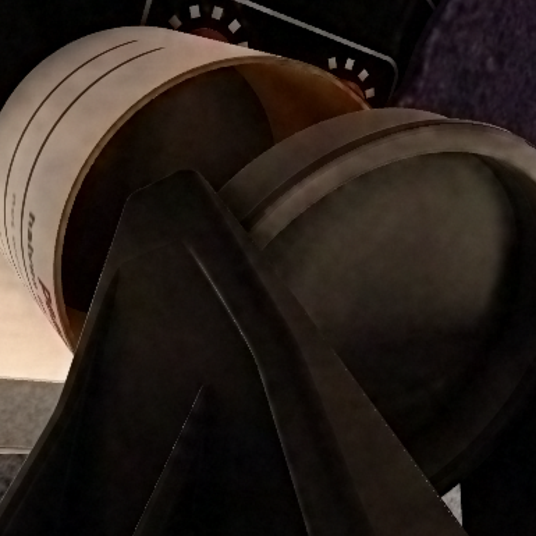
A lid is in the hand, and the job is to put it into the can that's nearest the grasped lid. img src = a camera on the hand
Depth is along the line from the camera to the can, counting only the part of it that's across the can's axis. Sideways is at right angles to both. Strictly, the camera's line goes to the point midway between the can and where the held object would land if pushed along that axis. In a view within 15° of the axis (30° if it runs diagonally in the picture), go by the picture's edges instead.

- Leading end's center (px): (348, 309)
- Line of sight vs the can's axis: 33°
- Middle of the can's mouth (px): (250, 250)
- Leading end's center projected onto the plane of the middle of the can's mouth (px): (253, 247)
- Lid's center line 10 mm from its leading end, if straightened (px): (389, 335)
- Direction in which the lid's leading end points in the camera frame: [-0.53, -0.44, 0.72]
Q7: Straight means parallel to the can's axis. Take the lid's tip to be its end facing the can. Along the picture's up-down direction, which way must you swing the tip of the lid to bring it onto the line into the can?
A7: Downward
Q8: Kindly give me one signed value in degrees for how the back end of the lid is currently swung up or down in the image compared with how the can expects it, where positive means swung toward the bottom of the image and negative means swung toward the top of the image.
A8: +9°
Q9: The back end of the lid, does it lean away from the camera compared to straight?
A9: Yes
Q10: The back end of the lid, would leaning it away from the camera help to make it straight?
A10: No
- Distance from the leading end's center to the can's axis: 1 mm
